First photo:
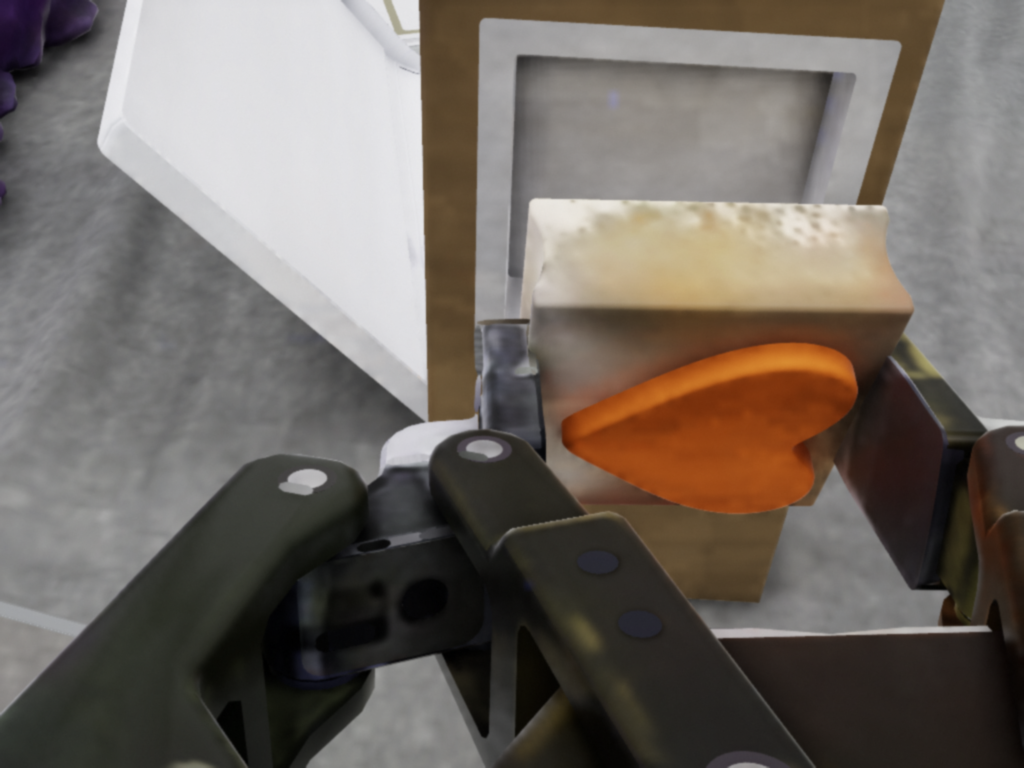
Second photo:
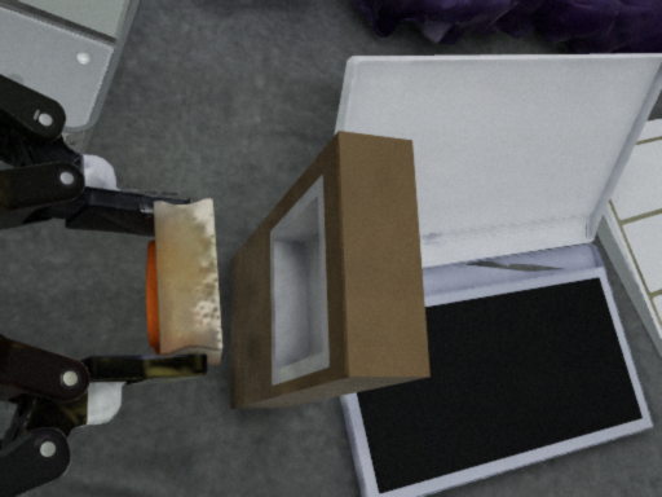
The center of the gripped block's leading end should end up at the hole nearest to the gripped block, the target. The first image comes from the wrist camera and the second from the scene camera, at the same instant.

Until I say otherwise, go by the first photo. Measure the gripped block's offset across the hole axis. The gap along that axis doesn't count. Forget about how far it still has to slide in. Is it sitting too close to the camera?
Yes
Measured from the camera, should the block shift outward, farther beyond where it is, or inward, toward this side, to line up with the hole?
Outward
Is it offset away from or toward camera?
Toward
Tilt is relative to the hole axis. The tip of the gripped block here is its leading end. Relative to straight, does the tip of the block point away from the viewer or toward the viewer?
toward
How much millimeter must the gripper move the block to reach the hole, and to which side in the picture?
1 mm to the left
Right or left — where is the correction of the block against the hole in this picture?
Left
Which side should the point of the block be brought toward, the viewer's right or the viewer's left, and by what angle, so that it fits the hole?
The viewer's right, 2°
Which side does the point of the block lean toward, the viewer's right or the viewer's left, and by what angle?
The viewer's left, 2°
